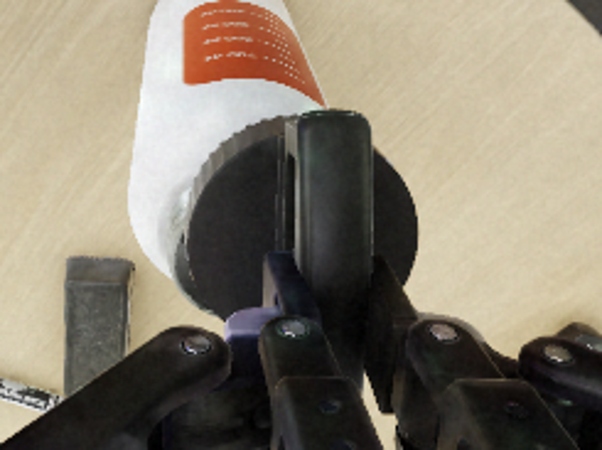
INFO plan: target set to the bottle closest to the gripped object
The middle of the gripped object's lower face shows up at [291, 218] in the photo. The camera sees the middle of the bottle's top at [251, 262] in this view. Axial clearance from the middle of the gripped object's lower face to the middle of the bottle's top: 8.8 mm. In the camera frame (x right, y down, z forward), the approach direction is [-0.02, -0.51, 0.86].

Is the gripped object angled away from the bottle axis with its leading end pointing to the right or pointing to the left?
left
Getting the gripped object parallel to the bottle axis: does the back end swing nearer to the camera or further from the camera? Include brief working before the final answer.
If it were straight, the gripped object would be seen about 36° from end-on
It's seen about 23° from end-on
Its back end leans 36 - 23 = 13° nearer to the camera, so its leading end points further from the camera
=> further
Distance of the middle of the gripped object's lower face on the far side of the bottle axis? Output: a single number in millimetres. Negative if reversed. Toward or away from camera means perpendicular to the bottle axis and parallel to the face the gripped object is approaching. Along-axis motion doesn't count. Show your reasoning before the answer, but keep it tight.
Leading end at [291, 218], bottle at [251, 262]
Gap along the axis ≈ 8.8 mm
Pushed straight on, it lands at [287, 203]
Its miss has a component of 52.0 px nearer to the camera
Scale that way ≈ 2.38 px/mm
Offset = 52.0 / 2.38 = 21.8 mm
=> -21.8
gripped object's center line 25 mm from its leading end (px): [305, 250]
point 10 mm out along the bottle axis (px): [253, 281]
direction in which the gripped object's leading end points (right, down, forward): [-0.02, -0.29, 0.96]
